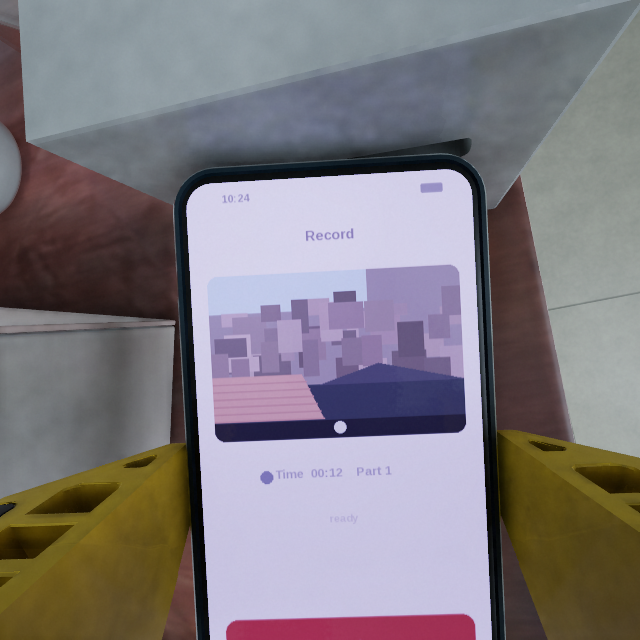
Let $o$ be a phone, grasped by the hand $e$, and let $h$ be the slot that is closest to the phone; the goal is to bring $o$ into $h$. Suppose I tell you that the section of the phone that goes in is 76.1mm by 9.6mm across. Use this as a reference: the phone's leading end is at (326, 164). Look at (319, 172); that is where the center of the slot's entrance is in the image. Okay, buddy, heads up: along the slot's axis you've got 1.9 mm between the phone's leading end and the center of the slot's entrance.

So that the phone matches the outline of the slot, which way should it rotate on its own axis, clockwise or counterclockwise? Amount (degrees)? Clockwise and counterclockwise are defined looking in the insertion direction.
counterclockwise, 14°
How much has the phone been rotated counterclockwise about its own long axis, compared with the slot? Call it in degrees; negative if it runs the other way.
-14
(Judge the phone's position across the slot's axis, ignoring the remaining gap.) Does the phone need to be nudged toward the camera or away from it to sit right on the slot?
Away from it
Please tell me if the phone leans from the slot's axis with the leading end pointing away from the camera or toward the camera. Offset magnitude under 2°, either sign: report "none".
none
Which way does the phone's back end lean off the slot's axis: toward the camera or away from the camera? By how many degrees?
0°
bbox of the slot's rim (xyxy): [186, 136, 474, 197]
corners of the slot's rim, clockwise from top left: (186, 186), (474, 136), (468, 156), (207, 197)
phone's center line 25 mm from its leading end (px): (331, 264)
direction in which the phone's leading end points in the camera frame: [-0.05, -1.00, -0.01]
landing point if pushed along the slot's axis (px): (326, 156)
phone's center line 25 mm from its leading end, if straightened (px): (331, 264)
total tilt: 0°
